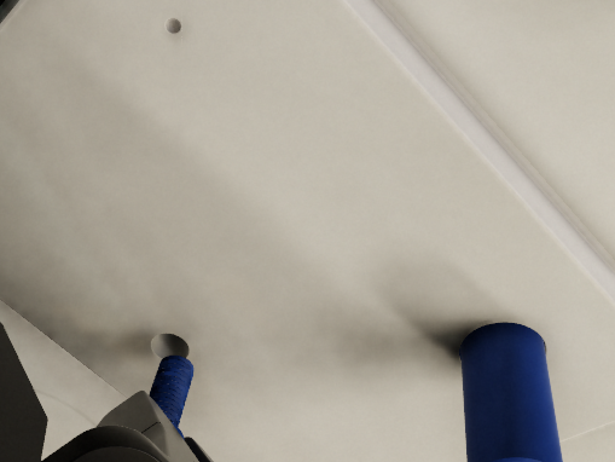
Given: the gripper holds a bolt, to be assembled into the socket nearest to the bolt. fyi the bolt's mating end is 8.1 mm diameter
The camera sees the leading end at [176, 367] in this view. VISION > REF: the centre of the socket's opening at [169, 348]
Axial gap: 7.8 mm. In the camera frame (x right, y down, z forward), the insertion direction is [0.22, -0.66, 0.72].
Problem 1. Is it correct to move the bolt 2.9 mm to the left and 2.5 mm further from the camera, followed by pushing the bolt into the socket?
Yes. It's already straight, so go ahead.
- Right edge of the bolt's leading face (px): [194, 373]
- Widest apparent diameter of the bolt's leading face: 36 px
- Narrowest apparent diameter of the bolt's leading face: 24 px
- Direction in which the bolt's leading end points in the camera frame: [0.24, -0.64, 0.73]
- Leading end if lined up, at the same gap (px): [162, 371]
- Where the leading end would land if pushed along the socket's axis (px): [183, 344]
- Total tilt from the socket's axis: 1 degree
